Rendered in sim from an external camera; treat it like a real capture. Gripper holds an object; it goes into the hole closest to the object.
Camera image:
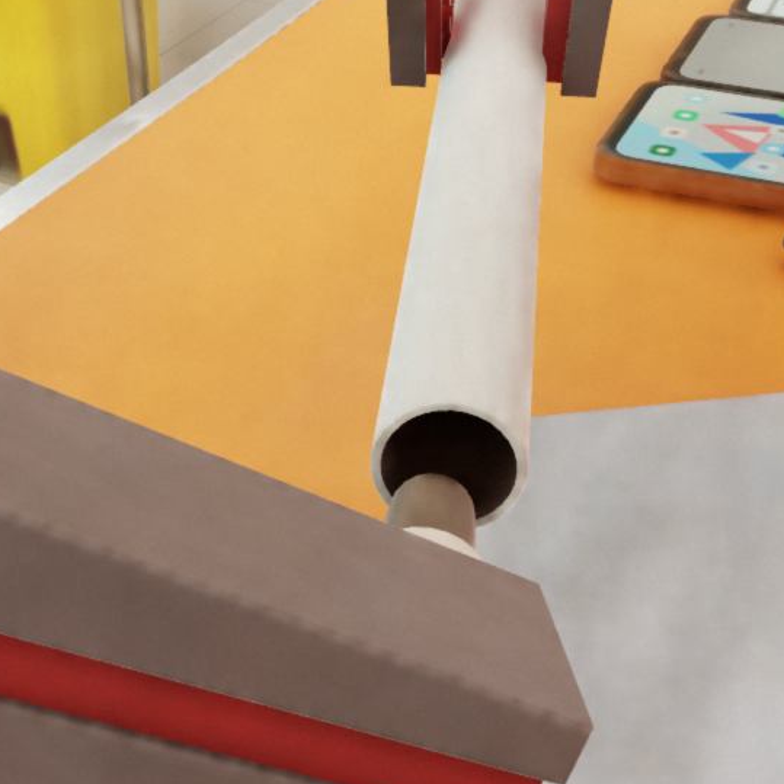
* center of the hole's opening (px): (448, 470)
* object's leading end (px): (431, 512)
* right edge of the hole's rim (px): (516, 478)
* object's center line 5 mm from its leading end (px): (429, 532)
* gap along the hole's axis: 2.6 mm
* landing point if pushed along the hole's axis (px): (434, 496)
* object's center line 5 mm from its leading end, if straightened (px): (427, 545)
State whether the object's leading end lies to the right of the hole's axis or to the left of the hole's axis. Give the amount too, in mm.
1.1 mm left
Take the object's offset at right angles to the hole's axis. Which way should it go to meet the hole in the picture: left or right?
Right
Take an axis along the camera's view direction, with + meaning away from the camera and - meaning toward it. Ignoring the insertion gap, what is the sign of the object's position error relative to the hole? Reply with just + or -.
+
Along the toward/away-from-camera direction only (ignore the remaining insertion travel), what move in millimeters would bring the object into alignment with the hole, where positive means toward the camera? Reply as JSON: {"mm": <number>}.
{"mm": 3.2}
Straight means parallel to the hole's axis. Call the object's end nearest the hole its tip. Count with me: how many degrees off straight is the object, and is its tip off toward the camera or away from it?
16 degrees, away from the camera.
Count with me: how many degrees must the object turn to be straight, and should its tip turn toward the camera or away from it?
16 degrees, toward the camera.
